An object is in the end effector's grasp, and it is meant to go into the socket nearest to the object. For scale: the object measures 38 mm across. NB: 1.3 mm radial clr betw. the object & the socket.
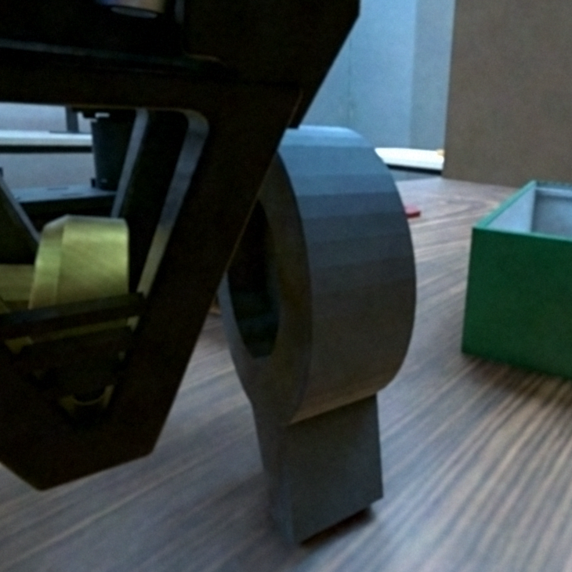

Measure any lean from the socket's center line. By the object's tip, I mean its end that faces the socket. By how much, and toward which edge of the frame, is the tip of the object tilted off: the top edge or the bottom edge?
8° toward the bottom edge
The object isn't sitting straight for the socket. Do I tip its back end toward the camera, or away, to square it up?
Away
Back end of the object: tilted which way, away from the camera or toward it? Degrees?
Toward the camera, 3°
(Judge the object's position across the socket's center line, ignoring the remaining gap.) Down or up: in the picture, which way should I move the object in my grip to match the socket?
up
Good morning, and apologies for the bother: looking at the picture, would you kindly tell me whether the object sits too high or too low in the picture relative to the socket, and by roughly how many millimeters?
Too low, by 5.8 mm
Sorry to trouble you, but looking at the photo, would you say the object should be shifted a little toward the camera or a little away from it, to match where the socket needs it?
away
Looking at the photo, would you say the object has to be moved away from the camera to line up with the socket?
Yes
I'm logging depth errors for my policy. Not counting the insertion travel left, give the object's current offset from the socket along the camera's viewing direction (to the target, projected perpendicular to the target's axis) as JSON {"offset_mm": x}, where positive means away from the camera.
{"offset_mm": -3.9}
